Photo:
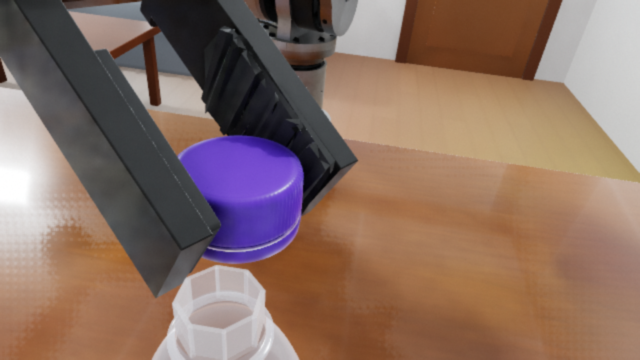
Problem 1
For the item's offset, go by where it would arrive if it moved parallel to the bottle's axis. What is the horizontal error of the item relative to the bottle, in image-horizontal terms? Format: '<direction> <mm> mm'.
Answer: right 5.4 mm
